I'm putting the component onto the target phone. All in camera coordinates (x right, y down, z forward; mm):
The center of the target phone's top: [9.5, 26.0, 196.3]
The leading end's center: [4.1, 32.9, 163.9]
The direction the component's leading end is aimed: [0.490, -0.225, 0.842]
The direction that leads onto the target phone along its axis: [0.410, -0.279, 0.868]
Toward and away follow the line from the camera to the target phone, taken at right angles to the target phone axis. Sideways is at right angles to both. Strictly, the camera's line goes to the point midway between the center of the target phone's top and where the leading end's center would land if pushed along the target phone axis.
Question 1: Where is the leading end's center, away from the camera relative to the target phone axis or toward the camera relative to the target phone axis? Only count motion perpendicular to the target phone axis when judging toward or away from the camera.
toward

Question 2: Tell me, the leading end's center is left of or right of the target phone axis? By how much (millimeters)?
right, 5.0 mm

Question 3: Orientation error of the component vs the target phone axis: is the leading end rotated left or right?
right
